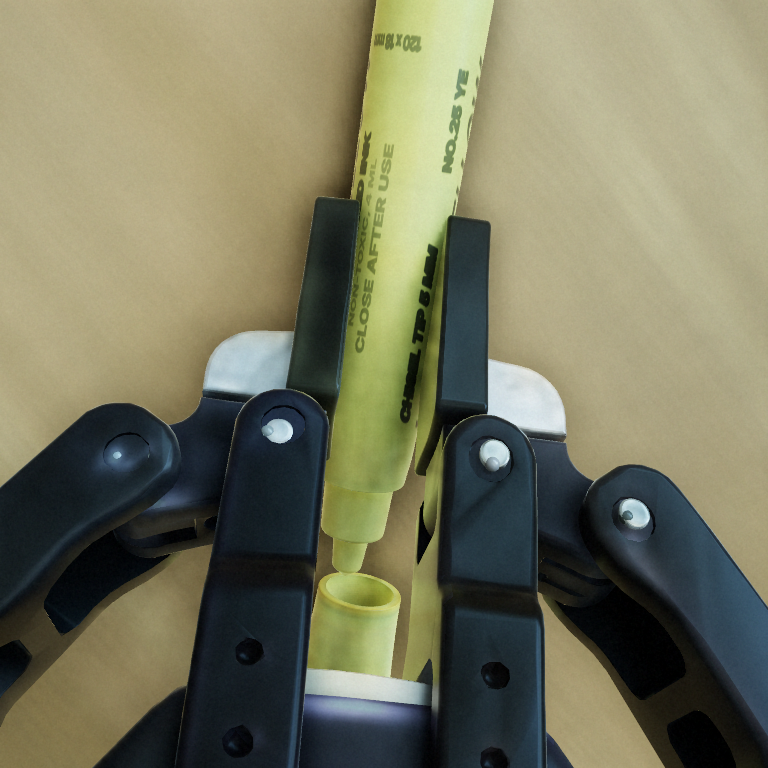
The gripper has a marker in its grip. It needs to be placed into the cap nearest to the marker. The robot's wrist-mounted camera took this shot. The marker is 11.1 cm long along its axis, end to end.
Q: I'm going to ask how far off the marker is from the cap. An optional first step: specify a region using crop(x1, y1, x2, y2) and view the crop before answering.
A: crop(220, 440, 460, 680)
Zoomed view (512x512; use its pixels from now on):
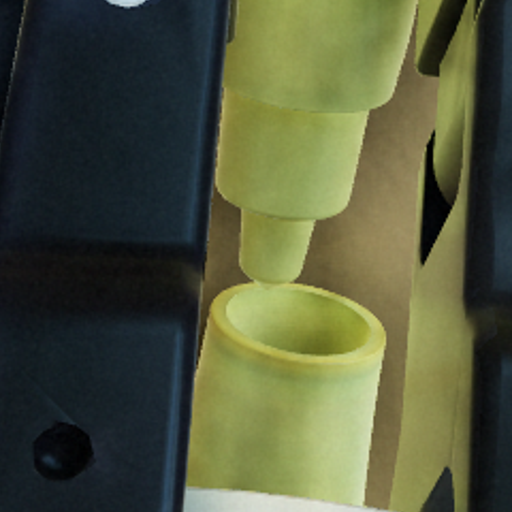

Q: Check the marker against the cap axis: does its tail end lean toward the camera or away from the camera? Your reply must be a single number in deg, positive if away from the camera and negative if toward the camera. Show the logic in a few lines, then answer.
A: If it were straight, the marker would be seen about 66° from end-on
It's seen about 64° from end-on
Its tail end leans 66 - 64 = 2° toward the camera, so its leading end points away from the camera
So: -2

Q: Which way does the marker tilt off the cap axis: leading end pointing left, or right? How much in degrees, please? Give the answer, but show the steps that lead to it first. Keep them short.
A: Leading end at [266, 290]
20 mm back along its center line: [301, 69]
If it were straight, that would be at [308, 68]
The difference has a component of 6.2 px left
At about 12.15 px/mm, that's 6.2 / 12.15 = 0.5 mm
Its tail end leans asin(0.5 / 20) = 1° that way, so its leading end points right
So: right, 1°

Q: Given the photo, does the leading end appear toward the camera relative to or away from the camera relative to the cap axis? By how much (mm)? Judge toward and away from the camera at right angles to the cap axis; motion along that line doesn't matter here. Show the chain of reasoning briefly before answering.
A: Leading end at [266, 290], cap at [298, 320]
Gap along the axis ≈ 2.8 mm
Pushed straight in, it lands at [260, 320]
Its miss has a component of 7.1 px toward the camera
Scale that way ≈ 5.1 px/mm
Offset = 7.1 / 5.1 = 1.4 mm
So: toward, 1.4 mm

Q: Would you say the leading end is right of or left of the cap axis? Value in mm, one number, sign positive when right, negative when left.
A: -3.2

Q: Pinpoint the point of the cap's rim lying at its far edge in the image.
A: [303, 290]

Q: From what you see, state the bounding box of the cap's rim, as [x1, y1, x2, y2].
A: [227, 287, 370, 355]

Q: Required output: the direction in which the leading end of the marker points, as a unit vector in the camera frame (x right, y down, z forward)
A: [-0.15, 0.96, 0.23]

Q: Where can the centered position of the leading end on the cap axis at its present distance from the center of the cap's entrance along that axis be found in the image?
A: [304, 291]
